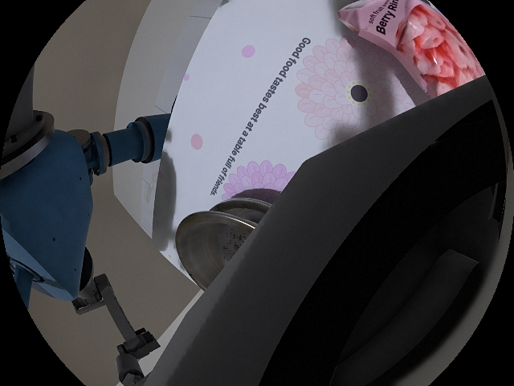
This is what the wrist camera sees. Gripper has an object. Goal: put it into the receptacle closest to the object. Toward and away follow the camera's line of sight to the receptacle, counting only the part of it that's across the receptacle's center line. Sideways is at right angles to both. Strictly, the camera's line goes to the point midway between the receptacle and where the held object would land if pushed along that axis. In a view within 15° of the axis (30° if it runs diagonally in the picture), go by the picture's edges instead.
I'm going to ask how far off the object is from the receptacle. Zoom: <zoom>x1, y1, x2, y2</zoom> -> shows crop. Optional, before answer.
<zoom>150, 120, 360, 330</zoom>
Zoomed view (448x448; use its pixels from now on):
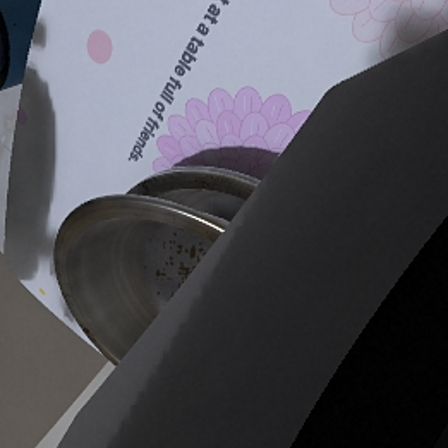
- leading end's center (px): (212, 283)
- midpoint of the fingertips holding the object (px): (249, 248)
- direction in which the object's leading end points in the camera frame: [0.38, -0.38, 0.85]
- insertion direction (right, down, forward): [0.38, -0.38, 0.84]
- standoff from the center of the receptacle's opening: 1.3 mm
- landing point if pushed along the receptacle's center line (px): (213, 282)
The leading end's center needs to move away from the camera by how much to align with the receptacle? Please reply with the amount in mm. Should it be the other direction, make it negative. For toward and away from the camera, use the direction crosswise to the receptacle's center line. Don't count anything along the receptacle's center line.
7.5
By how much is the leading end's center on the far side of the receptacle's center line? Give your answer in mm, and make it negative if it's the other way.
-7.5
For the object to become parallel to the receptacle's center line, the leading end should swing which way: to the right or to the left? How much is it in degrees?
0°
